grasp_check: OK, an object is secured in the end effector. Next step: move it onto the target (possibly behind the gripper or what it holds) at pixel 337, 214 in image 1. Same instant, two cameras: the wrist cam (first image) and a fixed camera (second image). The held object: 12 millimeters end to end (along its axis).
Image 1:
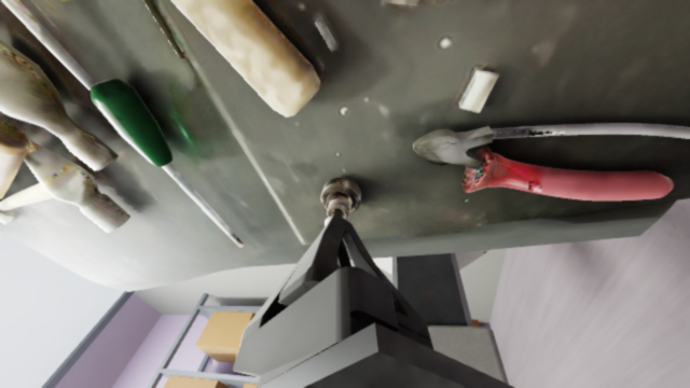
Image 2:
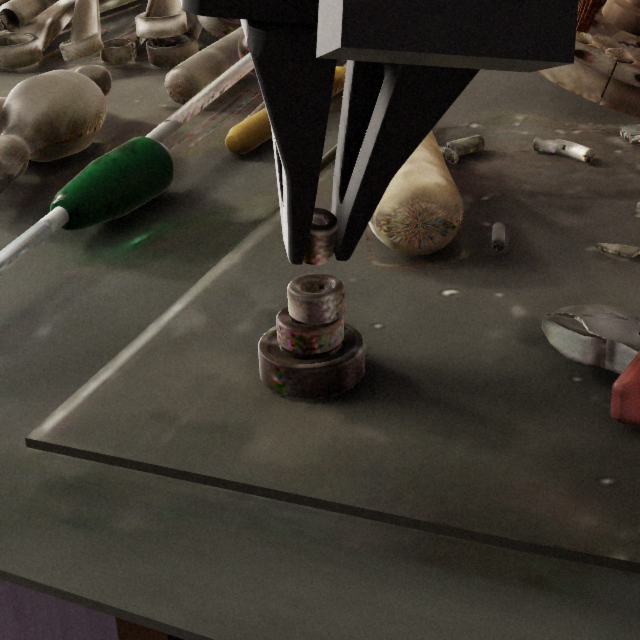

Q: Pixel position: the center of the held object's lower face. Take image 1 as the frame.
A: [332, 220]
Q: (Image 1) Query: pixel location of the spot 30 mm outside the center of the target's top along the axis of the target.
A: [330, 249]
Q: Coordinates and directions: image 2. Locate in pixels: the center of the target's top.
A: [315, 283]
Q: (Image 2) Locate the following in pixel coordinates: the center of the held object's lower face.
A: [312, 254]
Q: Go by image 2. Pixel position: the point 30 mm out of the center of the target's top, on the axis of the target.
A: [310, 183]
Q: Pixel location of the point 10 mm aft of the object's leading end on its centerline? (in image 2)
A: [317, 225]
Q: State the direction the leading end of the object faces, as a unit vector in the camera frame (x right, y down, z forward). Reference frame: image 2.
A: [-0.14, 0.75, 0.65]
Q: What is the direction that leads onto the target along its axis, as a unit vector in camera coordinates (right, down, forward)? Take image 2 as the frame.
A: [0.04, 0.89, 0.46]
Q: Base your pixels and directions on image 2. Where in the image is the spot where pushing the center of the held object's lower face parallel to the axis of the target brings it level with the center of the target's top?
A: [314, 279]
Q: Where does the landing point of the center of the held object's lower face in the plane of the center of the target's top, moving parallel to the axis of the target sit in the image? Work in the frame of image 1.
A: [334, 212]
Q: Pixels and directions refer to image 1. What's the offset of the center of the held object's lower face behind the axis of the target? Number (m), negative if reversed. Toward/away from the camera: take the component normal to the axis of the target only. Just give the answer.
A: -0.0014
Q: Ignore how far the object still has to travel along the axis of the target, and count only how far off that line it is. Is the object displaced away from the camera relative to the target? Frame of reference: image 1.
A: No
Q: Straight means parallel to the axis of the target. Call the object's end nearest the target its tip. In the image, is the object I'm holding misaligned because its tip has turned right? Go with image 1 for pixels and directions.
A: No
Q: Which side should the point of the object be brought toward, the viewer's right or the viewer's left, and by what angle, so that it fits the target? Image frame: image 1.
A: The viewer's right, 17°
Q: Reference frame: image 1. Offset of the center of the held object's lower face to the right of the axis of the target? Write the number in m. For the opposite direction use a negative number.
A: -0.0024
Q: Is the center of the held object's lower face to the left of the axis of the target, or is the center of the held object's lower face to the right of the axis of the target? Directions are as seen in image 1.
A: Left
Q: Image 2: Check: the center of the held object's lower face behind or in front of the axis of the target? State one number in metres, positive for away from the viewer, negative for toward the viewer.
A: 0.0027
